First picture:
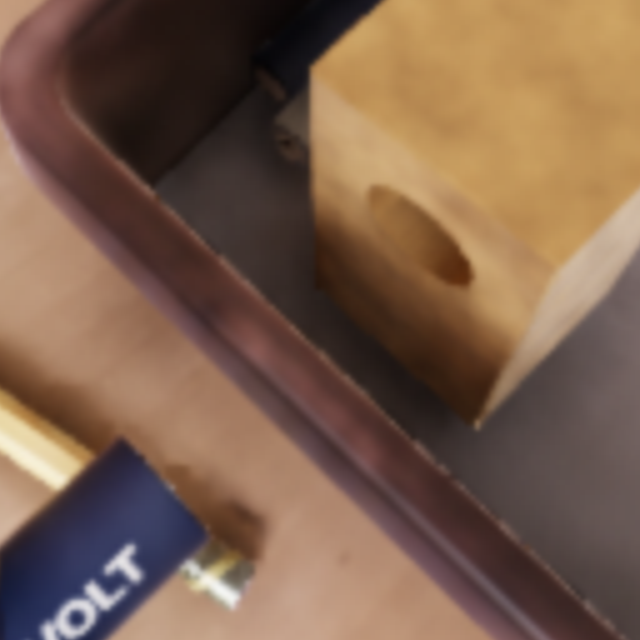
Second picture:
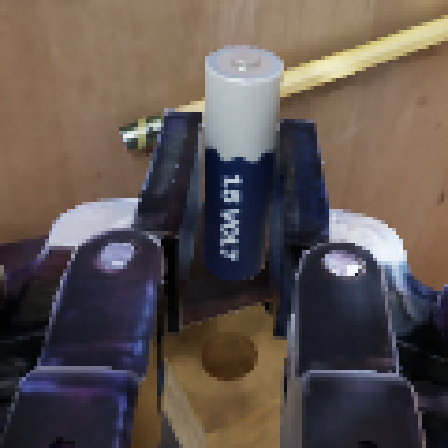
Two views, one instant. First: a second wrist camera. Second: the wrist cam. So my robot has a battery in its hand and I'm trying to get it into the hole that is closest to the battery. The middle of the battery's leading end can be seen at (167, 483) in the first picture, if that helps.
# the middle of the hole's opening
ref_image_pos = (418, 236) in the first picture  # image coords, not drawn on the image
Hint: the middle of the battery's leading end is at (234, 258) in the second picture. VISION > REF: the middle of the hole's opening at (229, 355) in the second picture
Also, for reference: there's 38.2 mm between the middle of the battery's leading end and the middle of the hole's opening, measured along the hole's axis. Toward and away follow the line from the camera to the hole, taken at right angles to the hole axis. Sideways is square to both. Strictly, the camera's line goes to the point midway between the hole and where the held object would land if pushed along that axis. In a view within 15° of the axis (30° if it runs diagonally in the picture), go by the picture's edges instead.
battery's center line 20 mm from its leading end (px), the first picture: (19, 623)
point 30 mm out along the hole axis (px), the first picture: (222, 427)
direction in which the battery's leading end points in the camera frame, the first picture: [0.74, -0.66, 0.14]
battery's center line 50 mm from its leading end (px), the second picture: (245, 58)
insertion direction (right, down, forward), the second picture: [-0.11, 0.79, 0.60]
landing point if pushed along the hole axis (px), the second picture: (230, 360)
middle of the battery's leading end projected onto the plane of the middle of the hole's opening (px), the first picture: (422, 233)
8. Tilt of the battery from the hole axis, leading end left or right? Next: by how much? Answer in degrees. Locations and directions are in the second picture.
0°
